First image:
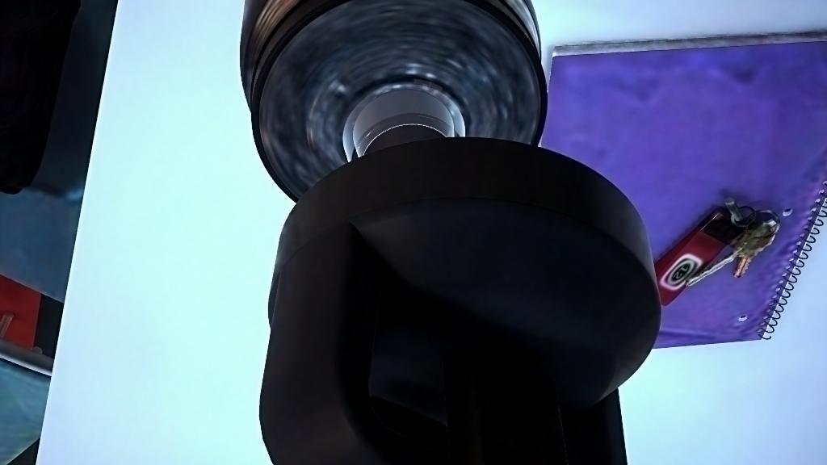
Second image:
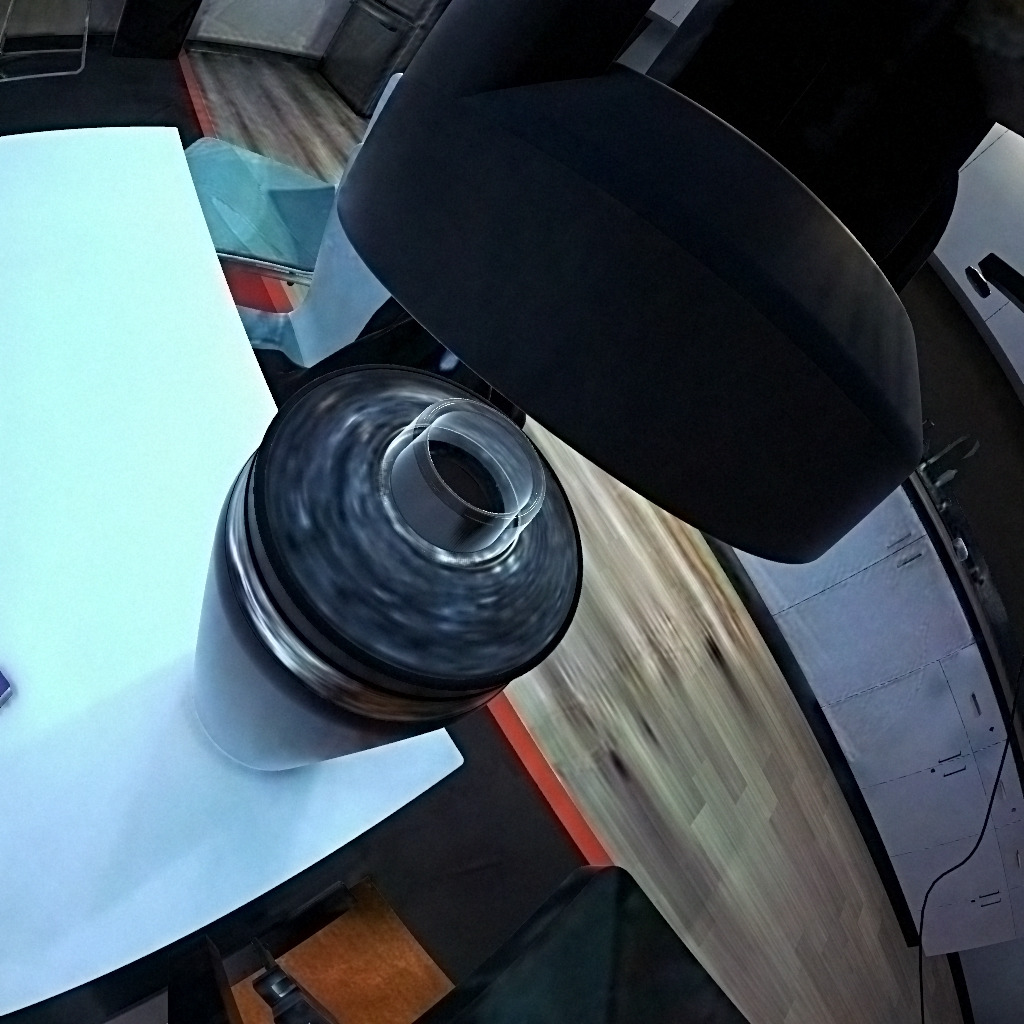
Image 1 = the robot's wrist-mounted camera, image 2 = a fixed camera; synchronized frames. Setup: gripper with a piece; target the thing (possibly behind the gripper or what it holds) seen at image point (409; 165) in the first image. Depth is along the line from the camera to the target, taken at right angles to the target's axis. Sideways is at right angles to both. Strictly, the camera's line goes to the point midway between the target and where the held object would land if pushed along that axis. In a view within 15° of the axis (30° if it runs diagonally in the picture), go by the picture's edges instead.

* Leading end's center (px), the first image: (461, 272)
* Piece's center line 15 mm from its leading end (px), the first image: (461, 333)
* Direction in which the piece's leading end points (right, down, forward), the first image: [0.04, -0.75, 0.66]
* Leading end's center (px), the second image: (616, 325)
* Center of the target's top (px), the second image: (486, 456)
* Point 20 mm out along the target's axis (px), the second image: (552, 388)
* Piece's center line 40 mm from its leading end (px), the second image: (803, 92)
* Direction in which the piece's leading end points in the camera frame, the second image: [-0.52, 0.63, 0.58]
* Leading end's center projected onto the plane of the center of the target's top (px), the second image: (468, 476)
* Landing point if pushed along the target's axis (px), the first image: (437, 163)
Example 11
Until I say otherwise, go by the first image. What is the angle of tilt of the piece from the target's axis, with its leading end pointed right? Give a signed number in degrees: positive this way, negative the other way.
10
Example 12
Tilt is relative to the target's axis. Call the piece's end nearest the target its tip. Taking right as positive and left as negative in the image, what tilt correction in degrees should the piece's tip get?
-10°
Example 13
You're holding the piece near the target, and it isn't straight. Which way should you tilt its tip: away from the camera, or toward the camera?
away
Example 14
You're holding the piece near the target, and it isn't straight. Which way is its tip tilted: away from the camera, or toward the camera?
toward
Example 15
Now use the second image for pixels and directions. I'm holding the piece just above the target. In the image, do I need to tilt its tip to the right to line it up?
No
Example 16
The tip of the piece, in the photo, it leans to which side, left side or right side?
right
